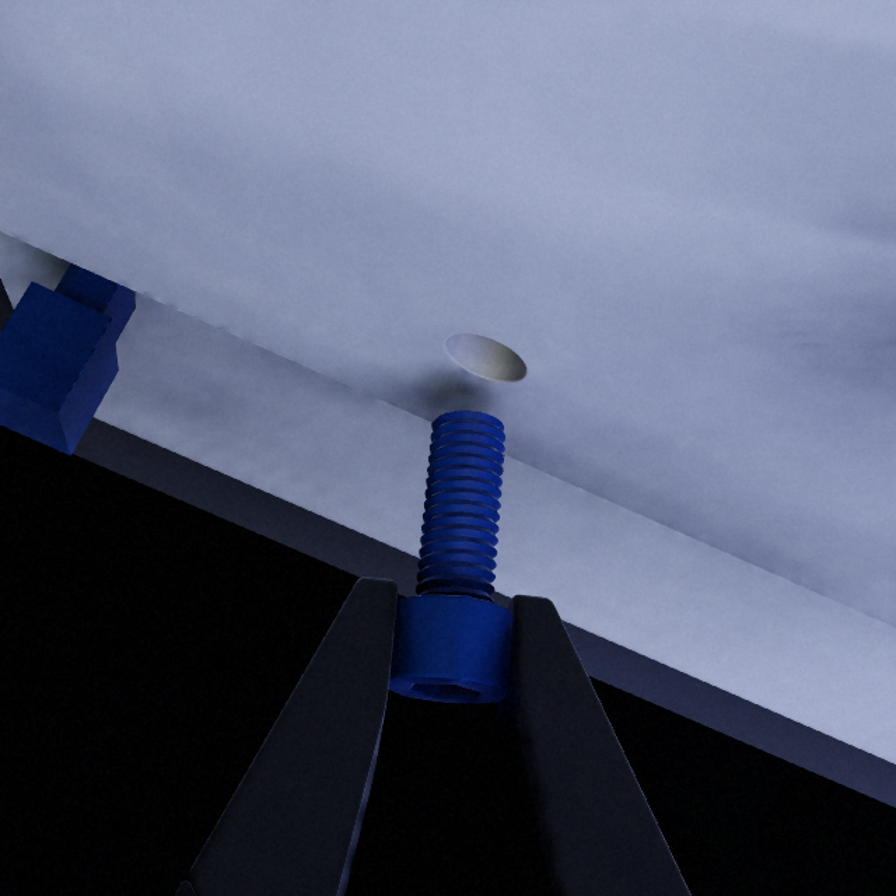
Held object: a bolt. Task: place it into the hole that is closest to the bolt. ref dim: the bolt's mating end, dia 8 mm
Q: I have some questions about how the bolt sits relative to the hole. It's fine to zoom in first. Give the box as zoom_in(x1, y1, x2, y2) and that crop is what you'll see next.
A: zoom_in(210, 280, 650, 720)
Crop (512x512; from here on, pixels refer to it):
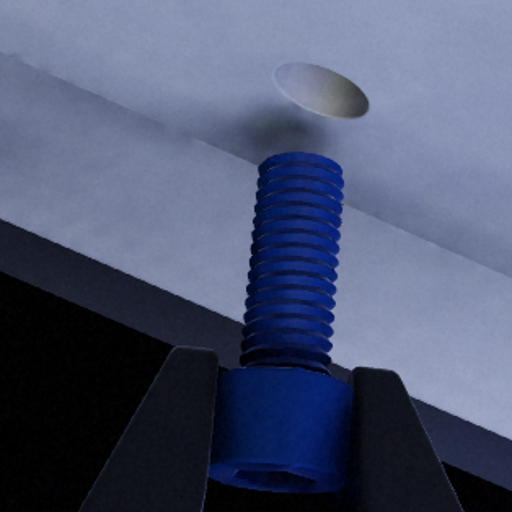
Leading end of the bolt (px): (301, 170)
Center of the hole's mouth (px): (320, 92)
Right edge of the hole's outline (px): (366, 111)
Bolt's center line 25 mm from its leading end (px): (278, 438)
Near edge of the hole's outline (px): (329, 70)
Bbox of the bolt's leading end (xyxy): [258, 152, 345, 188]
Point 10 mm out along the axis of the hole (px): (282, 186)
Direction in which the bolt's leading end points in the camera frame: [0.09, -0.91, 0.39]
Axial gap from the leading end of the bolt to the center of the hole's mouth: 6.0 mm
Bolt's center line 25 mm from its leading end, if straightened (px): (200, 421)
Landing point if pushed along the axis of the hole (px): (323, 116)
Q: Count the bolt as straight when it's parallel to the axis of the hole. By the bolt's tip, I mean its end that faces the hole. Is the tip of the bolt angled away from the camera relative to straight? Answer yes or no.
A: yes
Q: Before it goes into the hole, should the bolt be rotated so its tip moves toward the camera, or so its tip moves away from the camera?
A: It should be rotated so its tip moves toward the camera.
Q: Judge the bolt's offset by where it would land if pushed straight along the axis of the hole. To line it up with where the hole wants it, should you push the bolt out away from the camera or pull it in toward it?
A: Pull in
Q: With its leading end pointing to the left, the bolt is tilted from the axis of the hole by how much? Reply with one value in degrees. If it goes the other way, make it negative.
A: 15
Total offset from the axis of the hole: 4.6 mm
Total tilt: 16°
